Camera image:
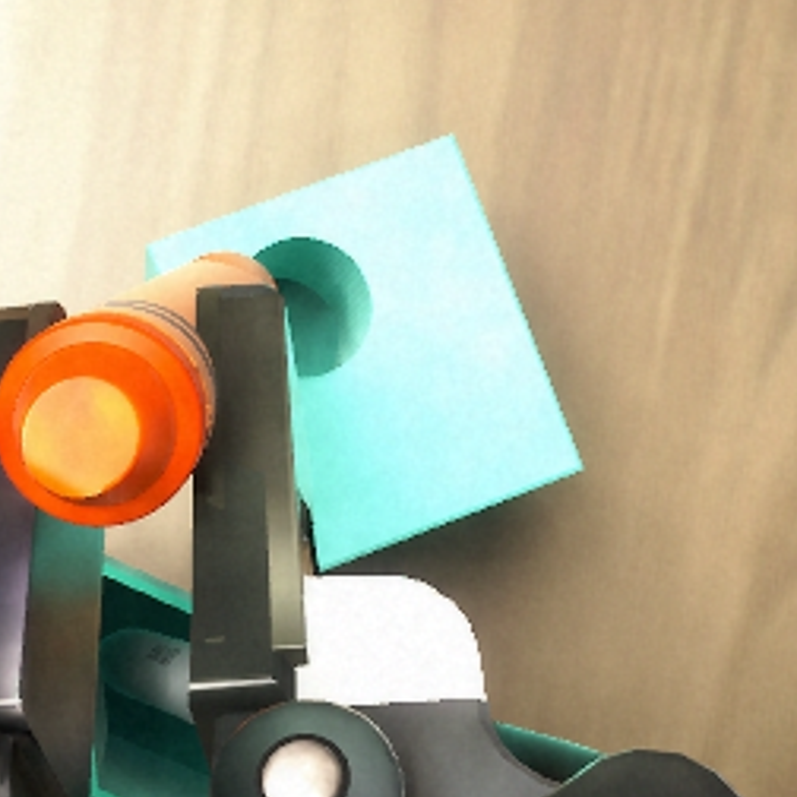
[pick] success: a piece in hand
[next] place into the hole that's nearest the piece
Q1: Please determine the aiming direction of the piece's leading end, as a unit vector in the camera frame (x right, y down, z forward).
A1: [0.05, -0.12, 0.99]
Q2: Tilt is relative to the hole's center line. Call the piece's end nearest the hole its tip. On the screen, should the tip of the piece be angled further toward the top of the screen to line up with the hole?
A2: No
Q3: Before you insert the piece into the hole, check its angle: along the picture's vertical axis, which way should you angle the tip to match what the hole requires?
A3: Down
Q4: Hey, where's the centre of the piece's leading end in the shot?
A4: x=225, y=305
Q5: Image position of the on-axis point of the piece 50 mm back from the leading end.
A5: x=186, y=340
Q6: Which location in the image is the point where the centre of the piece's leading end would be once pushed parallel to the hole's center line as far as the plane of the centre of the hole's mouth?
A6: x=223, y=309
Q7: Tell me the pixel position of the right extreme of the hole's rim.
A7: x=372, y=308
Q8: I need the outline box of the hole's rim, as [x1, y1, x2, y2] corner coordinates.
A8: [232, 237, 371, 377]
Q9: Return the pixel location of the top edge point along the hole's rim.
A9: x=302, y=236
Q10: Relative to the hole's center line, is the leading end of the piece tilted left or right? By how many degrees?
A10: right, 8°
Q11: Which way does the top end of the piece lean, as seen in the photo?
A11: Left
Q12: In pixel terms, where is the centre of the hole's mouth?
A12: x=302, y=307
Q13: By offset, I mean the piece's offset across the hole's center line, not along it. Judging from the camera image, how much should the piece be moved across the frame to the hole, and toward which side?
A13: 10.6 mm toward the right
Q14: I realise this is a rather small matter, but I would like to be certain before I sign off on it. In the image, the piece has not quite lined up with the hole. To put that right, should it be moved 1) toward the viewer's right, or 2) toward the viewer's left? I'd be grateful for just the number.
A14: 1
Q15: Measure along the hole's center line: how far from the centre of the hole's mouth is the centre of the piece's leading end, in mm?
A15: Can't tell exactly when looking along the axis: probably 0 to 9 mm. A look from the side would settle it.
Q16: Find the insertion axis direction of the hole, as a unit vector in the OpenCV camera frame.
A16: [-0.09, 0.08, 0.99]
